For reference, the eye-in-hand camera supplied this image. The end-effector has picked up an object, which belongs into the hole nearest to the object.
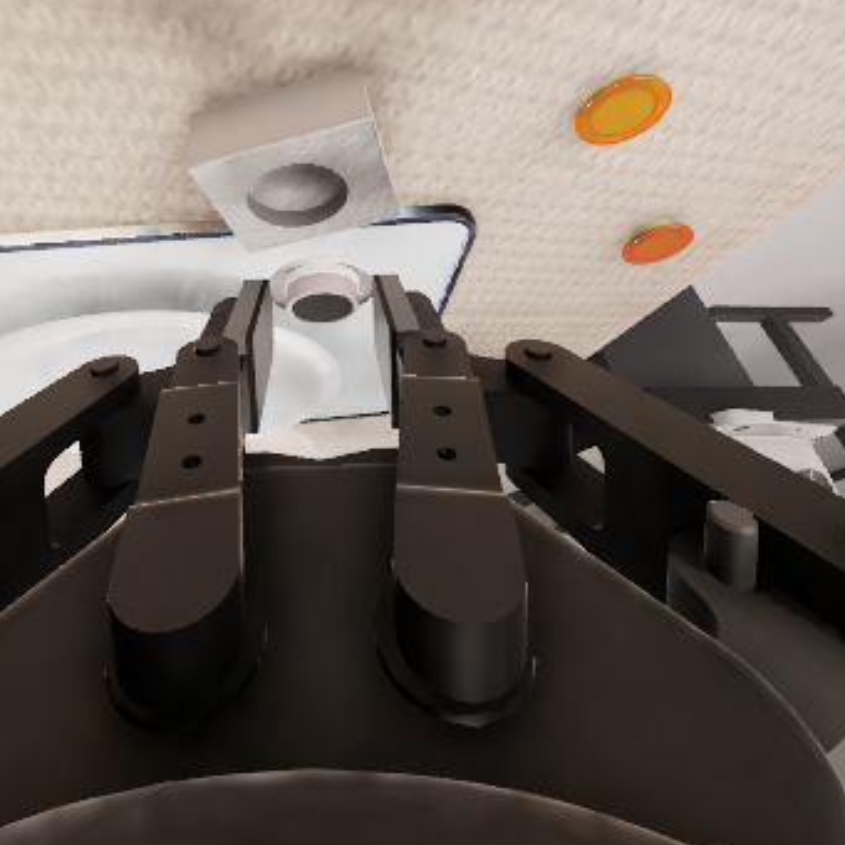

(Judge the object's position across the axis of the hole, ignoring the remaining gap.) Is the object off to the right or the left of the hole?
It's off to the right.
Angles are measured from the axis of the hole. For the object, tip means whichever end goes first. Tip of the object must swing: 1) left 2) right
1
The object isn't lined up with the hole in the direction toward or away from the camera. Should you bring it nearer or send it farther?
Nearer
